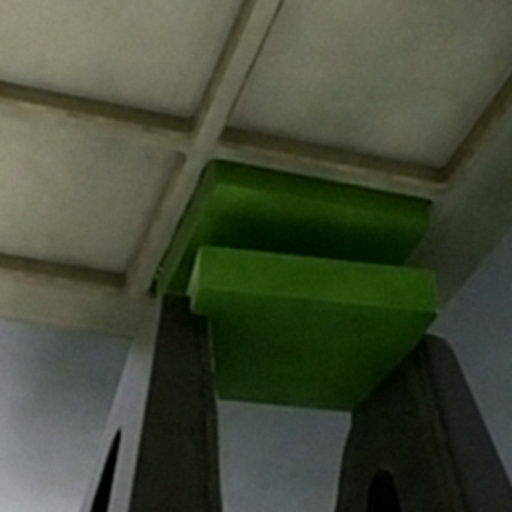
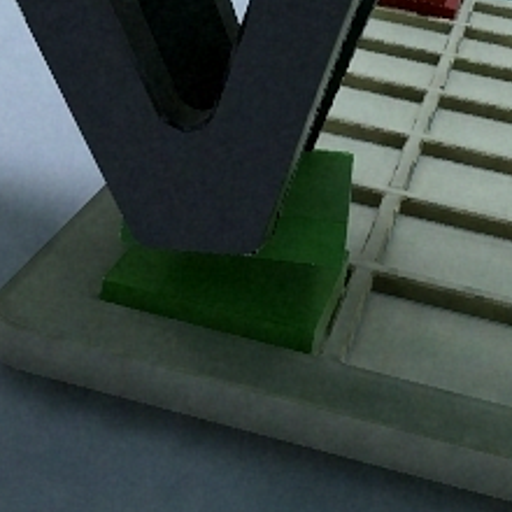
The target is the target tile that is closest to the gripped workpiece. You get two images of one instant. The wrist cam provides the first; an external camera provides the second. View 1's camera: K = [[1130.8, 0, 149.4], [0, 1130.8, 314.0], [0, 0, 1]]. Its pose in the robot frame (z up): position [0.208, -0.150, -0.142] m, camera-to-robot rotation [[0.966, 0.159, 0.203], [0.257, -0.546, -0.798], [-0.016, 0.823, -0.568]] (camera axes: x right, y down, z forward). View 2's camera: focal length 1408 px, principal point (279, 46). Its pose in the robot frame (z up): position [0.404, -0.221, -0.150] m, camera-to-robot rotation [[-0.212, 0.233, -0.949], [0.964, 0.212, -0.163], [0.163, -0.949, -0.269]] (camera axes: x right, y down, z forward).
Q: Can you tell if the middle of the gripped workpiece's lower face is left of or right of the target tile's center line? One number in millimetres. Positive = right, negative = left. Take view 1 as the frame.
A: 0.2
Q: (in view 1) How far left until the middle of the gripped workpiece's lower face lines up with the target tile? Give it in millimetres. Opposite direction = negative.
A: 0.2
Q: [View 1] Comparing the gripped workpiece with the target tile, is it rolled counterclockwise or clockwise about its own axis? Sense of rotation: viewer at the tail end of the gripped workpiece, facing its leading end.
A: Counterclockwise
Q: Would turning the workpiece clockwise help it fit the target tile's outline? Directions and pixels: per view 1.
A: Yes.
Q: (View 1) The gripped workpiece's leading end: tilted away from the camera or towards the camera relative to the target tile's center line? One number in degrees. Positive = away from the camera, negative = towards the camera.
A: -4.0
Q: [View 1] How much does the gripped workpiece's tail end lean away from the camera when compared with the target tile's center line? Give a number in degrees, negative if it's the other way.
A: 4.0
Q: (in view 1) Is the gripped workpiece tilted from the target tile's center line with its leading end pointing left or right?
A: Right
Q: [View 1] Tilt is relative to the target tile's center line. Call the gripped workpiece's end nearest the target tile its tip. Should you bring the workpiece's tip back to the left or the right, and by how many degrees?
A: The left, 2.4°
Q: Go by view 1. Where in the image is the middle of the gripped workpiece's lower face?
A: (291, 316)
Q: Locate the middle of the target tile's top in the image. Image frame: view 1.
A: (286, 271)
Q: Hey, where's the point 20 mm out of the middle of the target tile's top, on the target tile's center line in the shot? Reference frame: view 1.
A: (296, 421)
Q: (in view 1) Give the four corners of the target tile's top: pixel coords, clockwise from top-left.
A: (215, 182), (435, 224), (344, 345), (153, 313)
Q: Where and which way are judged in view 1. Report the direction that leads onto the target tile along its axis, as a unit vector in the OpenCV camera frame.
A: [0.02, -0.82, 0.57]
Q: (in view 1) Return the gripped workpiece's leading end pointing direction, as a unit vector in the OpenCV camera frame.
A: [0.05, -0.86, 0.50]
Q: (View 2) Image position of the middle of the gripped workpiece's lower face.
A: (242, 215)
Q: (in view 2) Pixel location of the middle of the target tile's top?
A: (233, 263)
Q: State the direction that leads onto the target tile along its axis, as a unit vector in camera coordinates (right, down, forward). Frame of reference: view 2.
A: [-0.16, 0.95, 0.27]
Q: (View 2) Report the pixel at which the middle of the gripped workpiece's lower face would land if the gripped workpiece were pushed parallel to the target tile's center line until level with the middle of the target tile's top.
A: (234, 264)
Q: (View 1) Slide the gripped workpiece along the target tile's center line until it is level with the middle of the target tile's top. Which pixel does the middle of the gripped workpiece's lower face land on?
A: (288, 271)
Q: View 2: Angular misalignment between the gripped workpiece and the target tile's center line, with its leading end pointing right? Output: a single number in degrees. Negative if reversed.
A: 4.5
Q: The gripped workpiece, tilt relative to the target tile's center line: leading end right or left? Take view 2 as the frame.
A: Right
